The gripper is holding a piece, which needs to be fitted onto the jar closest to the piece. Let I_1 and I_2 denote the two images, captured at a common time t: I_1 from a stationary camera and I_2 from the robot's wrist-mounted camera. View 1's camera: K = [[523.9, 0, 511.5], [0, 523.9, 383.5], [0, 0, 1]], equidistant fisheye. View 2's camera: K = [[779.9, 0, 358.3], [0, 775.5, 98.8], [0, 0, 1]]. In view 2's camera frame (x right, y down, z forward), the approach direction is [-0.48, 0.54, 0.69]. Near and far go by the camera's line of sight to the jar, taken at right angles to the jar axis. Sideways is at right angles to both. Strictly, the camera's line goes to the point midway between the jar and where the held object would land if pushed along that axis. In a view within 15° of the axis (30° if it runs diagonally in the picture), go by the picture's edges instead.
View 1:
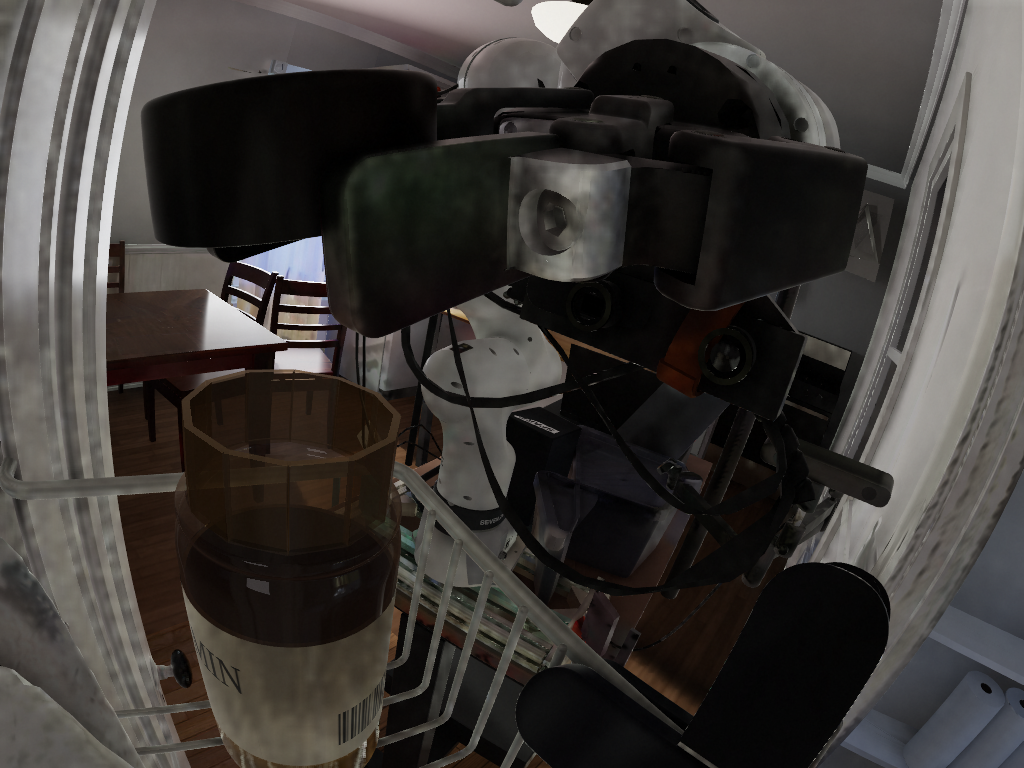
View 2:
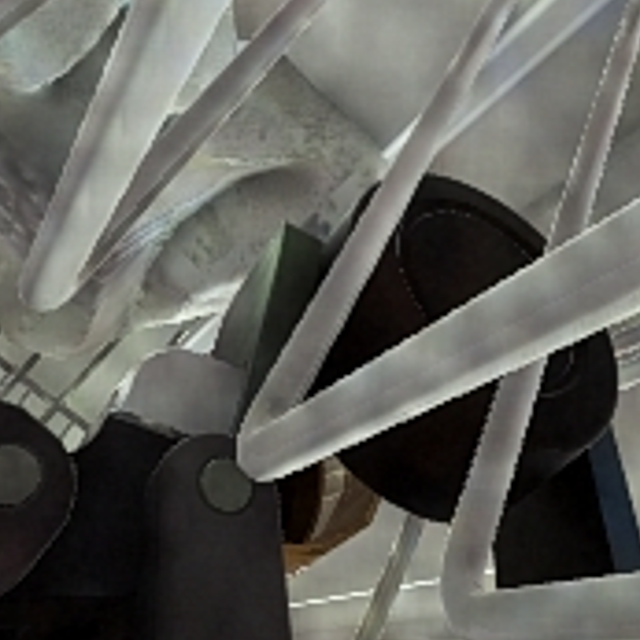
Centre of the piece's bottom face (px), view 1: [294, 207]
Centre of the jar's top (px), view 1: [292, 407]
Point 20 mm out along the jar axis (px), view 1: [303, 291]
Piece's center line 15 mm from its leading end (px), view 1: [289, 111]
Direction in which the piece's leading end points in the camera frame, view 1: [-0.04, 0.86, 0.51]
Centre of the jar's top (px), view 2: [299, 429]
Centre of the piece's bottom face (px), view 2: [415, 367]
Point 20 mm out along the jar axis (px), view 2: [353, 398]
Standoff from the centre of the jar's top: 33.0 mm
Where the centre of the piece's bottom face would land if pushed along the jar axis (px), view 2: [316, 423]
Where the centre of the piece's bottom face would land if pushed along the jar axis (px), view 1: [273, 403]
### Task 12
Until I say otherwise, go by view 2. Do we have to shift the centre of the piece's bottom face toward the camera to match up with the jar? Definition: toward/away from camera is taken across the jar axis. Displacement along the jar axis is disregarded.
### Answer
Yes
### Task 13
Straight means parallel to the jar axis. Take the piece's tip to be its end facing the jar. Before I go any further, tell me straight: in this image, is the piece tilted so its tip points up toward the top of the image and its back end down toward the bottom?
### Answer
No
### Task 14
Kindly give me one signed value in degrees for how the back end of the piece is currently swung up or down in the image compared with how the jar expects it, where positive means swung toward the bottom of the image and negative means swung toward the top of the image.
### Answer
-10.8°
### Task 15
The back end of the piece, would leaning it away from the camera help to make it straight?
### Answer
No
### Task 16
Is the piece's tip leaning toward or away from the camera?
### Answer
It's leaning toward the camera.
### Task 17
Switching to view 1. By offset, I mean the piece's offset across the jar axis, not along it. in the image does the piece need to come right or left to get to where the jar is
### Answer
right
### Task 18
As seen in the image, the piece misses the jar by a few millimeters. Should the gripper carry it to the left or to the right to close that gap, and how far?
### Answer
To the right, 3.3 mm
